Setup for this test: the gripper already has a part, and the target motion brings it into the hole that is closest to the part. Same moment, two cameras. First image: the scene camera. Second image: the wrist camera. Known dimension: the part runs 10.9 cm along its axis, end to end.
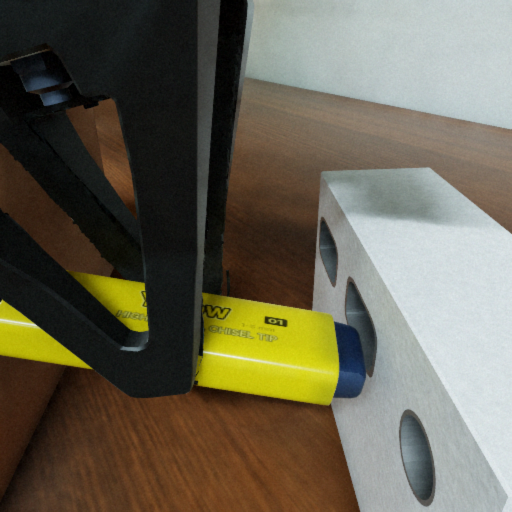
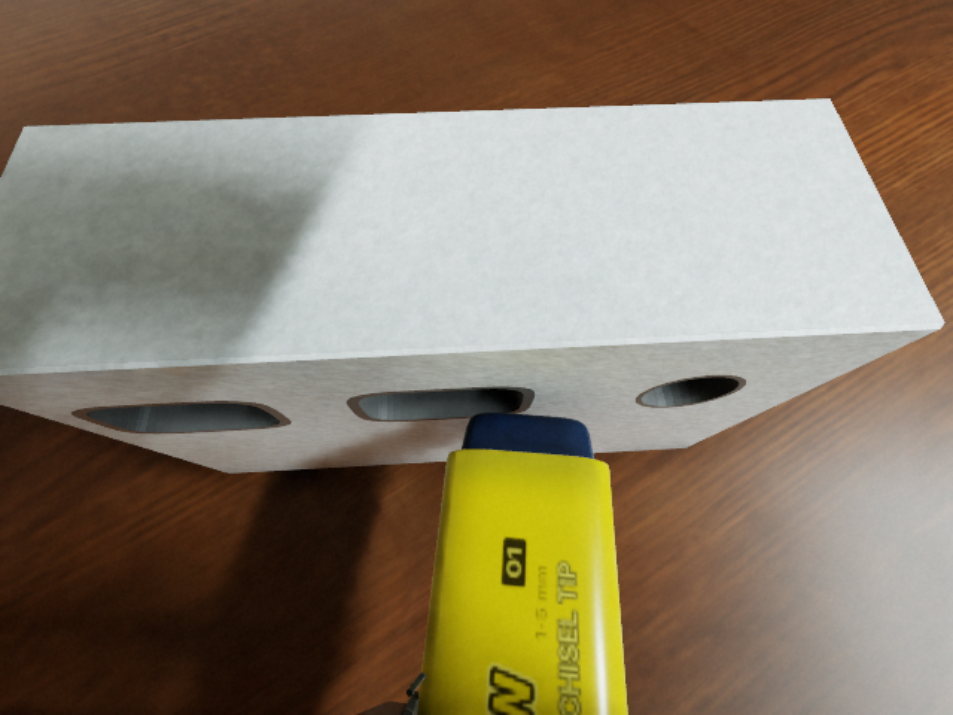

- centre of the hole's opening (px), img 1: (358, 323)
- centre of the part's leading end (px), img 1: (359, 361)
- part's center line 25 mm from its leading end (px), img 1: (256, 345)
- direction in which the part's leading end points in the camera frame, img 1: [0.99, 0.16, 0.01]
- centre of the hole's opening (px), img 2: (442, 405)
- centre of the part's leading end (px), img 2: (526, 423)
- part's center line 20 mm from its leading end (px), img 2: (523, 558)
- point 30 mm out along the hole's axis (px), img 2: (449, 619)
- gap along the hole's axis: 3.4 mm
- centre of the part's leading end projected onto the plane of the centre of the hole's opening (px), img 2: (524, 403)
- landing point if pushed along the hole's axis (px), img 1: (373, 360)

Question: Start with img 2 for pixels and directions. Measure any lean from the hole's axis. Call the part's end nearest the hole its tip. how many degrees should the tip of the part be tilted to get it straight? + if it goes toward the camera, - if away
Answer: +9°

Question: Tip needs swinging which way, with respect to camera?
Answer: Toward the camera.

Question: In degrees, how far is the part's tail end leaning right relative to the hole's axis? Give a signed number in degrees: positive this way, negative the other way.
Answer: -8

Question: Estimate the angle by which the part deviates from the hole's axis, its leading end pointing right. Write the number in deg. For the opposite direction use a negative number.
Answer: +8

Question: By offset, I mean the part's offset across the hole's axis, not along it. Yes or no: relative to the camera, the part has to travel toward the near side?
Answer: Yes

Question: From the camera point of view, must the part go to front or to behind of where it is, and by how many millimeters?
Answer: To front, 1.4 mm

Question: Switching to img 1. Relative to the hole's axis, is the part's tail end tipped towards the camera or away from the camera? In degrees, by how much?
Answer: 0°
